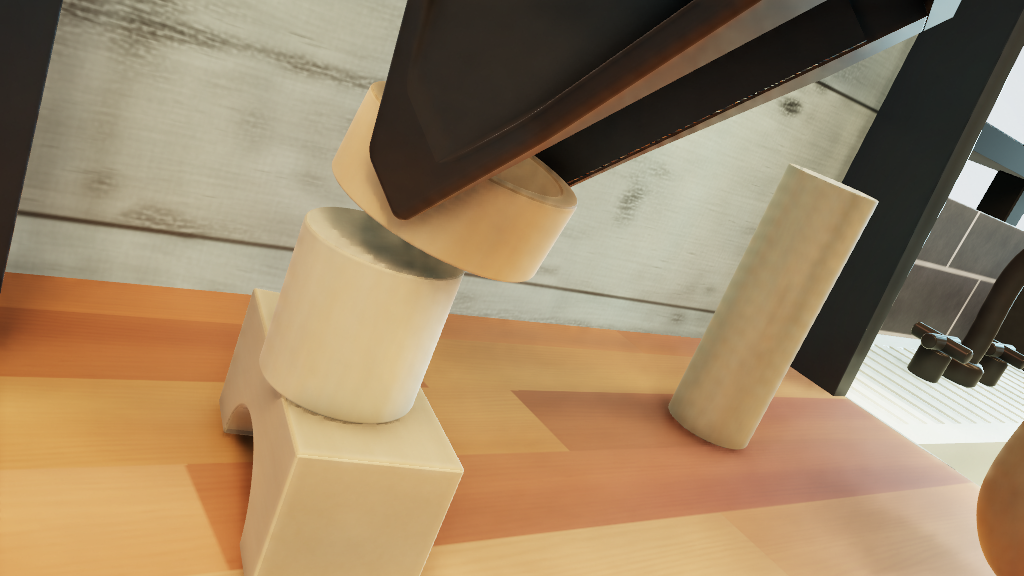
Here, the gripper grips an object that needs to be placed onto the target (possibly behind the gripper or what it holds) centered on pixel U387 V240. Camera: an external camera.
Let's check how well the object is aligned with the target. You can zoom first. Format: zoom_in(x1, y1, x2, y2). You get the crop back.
zoom_in(230, 40, 620, 430)
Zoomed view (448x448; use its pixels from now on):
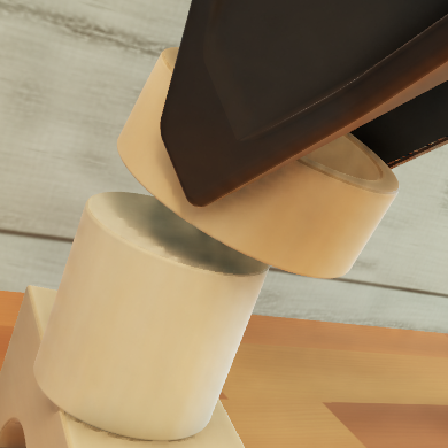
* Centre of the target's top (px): [181, 230]
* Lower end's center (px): [237, 202]
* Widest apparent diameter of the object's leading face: 266 px
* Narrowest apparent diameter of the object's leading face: 77 px
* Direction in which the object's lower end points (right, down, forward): [-0.50, 0.81, 0.32]
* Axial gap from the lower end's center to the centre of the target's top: 6 mm
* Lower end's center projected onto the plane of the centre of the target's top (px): [223, 237]
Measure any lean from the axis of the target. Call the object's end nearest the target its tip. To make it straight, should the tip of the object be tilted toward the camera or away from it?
The tip should be tilted 3° toward the camera.
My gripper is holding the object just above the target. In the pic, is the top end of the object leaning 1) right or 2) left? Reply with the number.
1
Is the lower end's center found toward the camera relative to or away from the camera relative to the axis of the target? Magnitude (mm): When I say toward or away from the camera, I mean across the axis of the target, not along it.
4 mm away
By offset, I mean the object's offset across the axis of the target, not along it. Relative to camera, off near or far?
Far
